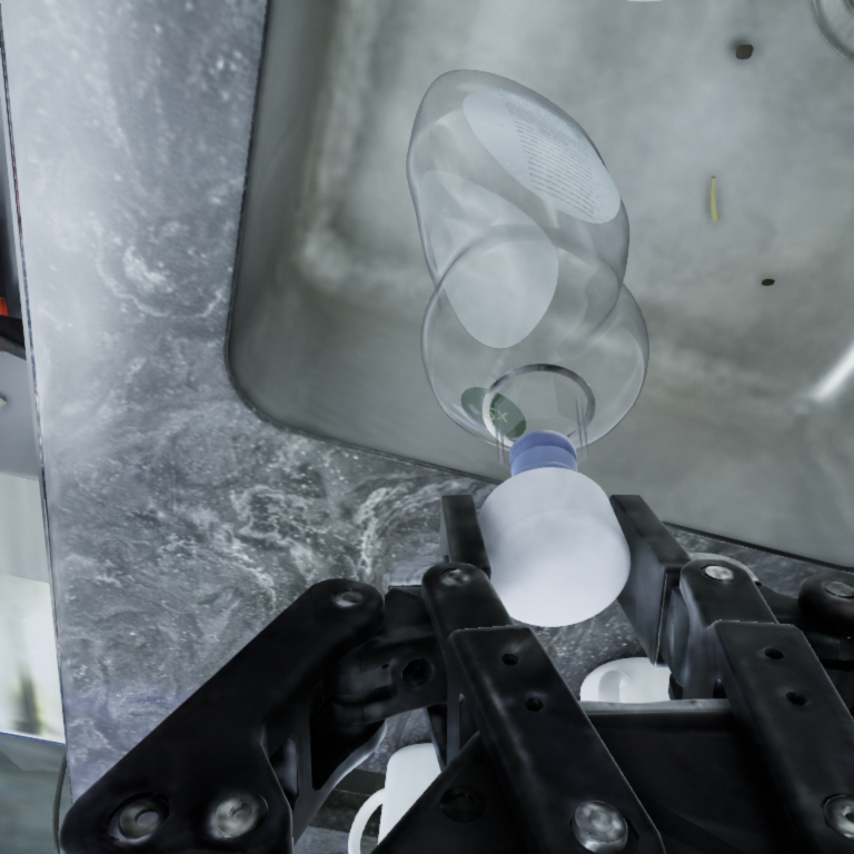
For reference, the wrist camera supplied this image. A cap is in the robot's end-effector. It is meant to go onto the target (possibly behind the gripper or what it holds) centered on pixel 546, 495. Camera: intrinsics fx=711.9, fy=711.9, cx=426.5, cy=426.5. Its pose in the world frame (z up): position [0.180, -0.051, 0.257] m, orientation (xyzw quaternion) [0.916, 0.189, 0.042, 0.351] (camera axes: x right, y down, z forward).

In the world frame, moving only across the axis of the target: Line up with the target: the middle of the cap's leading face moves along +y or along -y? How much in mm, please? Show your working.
Move right ≈ 1.3 mm, along [0.85, 0.53, 0.00]
Move farther from the camera ≈ 3.8 mm, along [0.53, -0.85, 0.00]
y: 1.3 × 0.53 + 3.8 × -0.85 = -2.5 mm
Answer: 2.5 mm -y
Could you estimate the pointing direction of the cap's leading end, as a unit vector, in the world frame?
[0.01, -0.25, -0.97]
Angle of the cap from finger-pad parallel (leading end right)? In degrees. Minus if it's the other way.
0
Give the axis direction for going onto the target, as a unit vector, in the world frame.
[0.00, 0.00, -1.00]
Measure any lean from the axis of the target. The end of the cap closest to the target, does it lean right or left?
It leans left.
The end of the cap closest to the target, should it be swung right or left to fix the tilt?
It should be swung right.
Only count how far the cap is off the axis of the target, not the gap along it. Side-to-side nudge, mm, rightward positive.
1.3 mm
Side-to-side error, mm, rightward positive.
-1.3 mm
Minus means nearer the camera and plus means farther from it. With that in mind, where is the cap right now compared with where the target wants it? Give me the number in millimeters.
-3.8 mm
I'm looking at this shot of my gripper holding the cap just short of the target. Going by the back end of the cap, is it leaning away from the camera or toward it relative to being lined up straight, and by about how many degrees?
Toward the camera, 13°
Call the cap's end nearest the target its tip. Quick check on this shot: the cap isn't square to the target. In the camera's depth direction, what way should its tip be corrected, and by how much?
Toward the camera, 13°
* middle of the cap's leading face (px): [544, 525]
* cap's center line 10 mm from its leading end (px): [552, 551]
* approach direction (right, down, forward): [0.06, -0.66, 0.75]
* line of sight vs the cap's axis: 37°
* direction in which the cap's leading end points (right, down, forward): [-0.03, -0.46, 0.89]
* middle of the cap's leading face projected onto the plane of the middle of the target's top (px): [540, 485]
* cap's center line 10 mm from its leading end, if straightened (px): [547, 559]
